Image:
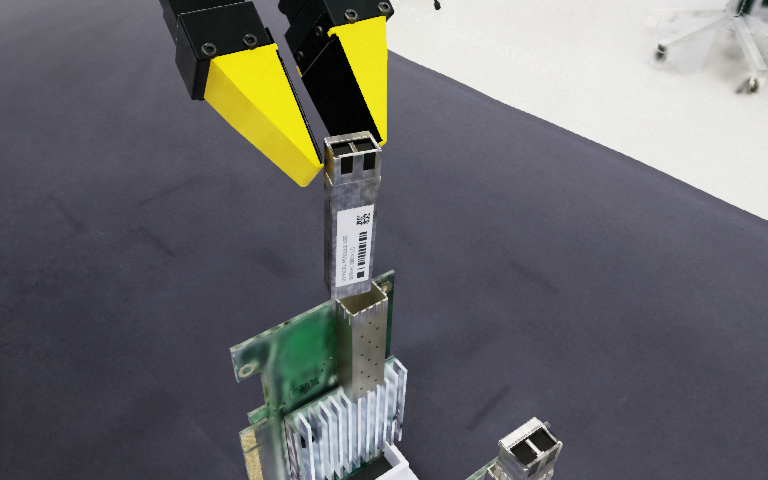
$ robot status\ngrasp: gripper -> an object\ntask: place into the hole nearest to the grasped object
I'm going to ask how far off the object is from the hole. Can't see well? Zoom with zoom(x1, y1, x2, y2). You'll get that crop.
zoom(210, 140, 440, 370)
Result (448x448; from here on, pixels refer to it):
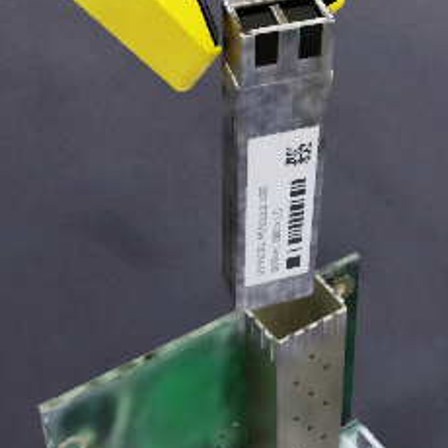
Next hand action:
Swing the object's rear end 2° left and 3° to the far side, pivoting on its bottom. Roll it 15° counterclockwise, as seen from its rear end. Move the object 4.9 mm right and 1.5 mm to the far side. Then push it straight in.
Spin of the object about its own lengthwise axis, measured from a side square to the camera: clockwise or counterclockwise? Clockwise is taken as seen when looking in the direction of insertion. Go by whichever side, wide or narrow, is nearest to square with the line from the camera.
Counterclockwise
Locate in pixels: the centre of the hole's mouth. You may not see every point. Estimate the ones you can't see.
x=295, y=306
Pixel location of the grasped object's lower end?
x=266, y=287
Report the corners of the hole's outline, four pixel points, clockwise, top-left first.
x=246, y=306, x=312, y=273, x=345, y=307, x=277, y=341
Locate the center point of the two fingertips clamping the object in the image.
x=257, y=40
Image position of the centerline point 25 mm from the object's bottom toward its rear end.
x=271, y=179
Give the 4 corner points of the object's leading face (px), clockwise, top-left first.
x=220, y=278, x=296, y=260, x=313, y=296, x=235, y=315
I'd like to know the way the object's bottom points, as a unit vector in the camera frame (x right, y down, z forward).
[-0.07, 0.72, 0.69]
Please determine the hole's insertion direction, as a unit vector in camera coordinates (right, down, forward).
[-0.03, 0.75, 0.66]
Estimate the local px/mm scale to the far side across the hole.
4.2
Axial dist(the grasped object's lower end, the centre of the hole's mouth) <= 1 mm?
No
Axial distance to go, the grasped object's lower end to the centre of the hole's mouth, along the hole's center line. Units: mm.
6.3 mm
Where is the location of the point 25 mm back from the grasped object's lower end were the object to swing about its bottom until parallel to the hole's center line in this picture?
x=265, y=174
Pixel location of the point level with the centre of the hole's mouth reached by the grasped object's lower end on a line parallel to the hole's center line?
x=267, y=313
